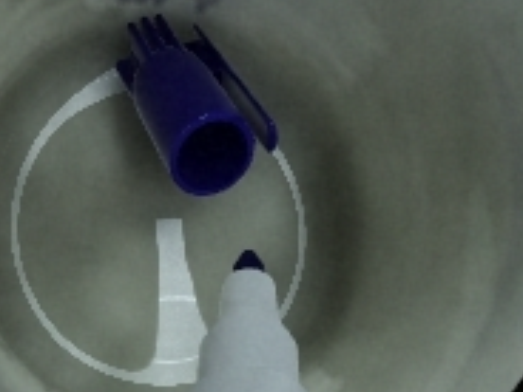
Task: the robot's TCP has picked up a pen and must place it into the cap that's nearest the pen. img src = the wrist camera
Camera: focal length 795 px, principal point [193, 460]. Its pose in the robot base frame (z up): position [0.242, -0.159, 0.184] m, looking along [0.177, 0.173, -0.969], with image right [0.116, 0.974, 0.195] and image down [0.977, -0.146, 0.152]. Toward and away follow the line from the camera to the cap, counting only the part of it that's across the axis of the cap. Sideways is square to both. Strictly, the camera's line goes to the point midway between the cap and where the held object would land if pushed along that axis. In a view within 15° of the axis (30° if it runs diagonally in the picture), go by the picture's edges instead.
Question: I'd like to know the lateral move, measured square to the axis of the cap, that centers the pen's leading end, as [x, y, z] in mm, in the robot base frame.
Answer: [4.5, 7.4, -5.3]

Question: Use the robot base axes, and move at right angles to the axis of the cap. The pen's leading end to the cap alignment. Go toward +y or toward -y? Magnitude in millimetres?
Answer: +y, 7.4 mm

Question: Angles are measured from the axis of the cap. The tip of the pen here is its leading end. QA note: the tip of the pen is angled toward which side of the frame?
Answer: Right

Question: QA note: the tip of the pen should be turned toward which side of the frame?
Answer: Left

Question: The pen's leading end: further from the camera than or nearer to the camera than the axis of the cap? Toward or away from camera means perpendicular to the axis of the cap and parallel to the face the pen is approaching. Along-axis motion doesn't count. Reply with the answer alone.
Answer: nearer

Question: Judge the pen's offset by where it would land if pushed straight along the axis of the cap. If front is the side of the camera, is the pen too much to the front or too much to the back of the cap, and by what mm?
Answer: Too much to the front, 9.8 mm.
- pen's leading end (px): [248, 253]
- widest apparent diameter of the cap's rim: 78 px
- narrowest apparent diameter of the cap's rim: 62 px
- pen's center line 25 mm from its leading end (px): [247, 387]
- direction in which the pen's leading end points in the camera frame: [0.05, -0.81, 0.59]
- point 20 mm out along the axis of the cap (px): [254, 224]
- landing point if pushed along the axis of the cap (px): [173, 124]
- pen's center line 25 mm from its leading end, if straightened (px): [322, 377]
